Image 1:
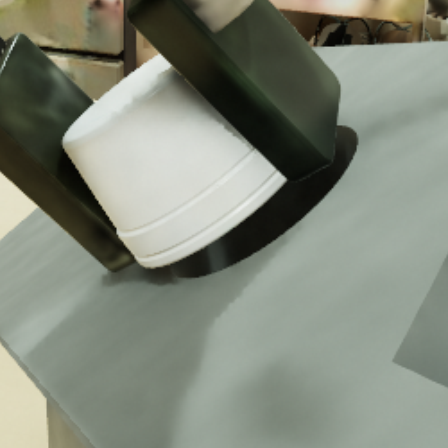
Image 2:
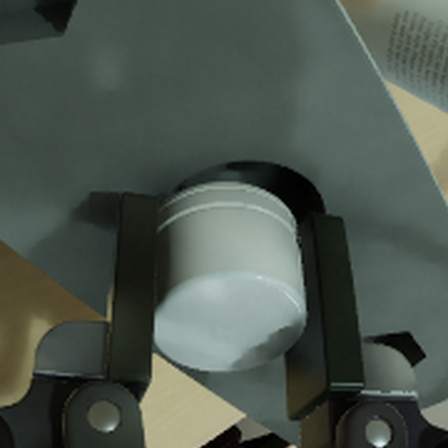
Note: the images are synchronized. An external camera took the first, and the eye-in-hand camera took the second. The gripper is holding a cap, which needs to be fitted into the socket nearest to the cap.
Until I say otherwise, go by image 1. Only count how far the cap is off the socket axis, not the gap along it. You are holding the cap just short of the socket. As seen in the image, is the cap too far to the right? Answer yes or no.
No
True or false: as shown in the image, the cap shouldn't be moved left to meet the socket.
True
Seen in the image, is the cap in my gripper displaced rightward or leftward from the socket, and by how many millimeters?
Leftward, 4.9 mm
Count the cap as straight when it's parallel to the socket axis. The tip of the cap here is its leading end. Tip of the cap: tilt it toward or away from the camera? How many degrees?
Away, 3°
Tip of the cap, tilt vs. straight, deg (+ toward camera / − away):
3°
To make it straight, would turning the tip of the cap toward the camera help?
No
